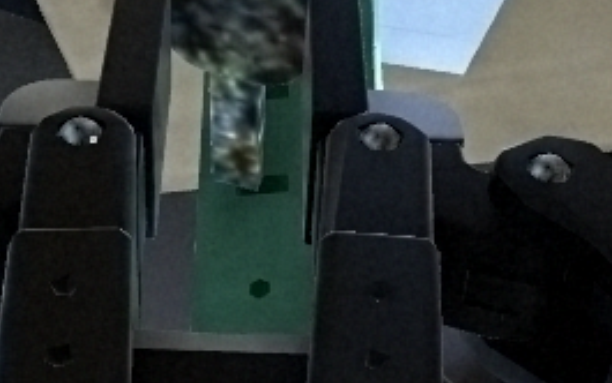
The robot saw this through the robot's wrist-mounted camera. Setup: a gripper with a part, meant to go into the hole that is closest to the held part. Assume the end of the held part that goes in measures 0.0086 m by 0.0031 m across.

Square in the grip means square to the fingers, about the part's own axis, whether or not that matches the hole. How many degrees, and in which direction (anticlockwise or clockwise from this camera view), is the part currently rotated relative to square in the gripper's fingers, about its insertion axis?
14°, clockwise
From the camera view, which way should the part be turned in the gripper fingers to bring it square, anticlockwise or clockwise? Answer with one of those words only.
anticlockwise
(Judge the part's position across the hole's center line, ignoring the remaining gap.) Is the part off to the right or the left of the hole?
It's off to the left.
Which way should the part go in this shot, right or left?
It should go right.
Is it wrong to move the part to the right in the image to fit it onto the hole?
No
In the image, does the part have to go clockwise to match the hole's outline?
No.
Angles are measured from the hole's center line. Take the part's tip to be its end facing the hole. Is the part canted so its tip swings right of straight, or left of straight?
Left
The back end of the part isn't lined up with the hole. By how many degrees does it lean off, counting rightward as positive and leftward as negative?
+11°
